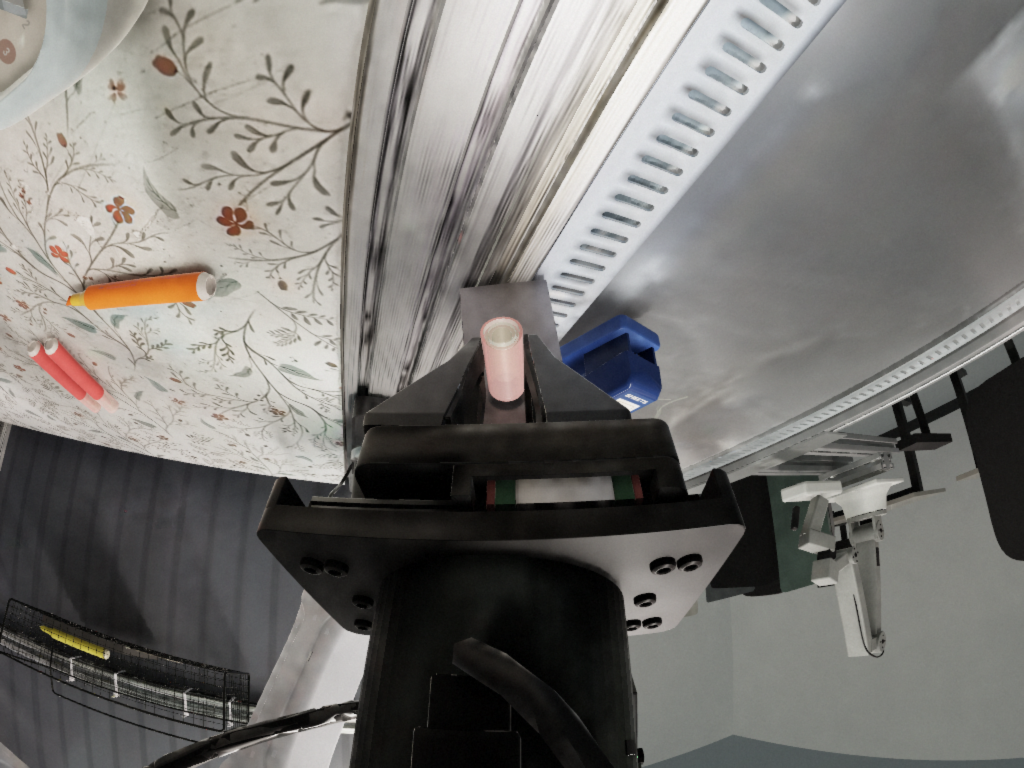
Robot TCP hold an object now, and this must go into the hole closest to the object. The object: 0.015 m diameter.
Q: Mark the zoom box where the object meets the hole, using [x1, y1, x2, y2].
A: [420, 290, 560, 430]
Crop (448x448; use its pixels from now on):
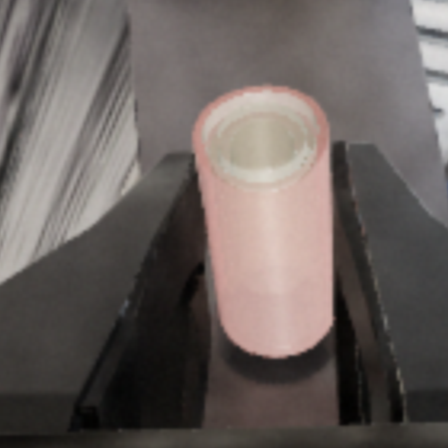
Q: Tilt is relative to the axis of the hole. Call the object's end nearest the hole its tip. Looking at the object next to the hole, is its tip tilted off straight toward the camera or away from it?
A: Its tip is tilted off toward the camera.
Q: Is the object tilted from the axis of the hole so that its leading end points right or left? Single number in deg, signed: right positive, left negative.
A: 1
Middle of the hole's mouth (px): (277, 324)
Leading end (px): (277, 306)
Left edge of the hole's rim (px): (211, 327)
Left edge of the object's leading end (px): (218, 310)
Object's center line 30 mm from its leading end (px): (263, 163)
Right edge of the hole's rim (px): (342, 320)
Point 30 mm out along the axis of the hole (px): (270, 214)
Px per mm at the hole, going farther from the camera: 7.0
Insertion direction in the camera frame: [0.01, 0.43, 0.90]
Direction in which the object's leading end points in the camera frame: [0.04, 0.53, 0.85]
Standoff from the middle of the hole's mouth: 4.9 mm
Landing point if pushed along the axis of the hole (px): (278, 322)
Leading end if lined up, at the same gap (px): (276, 308)
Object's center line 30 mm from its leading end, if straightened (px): (271, 190)
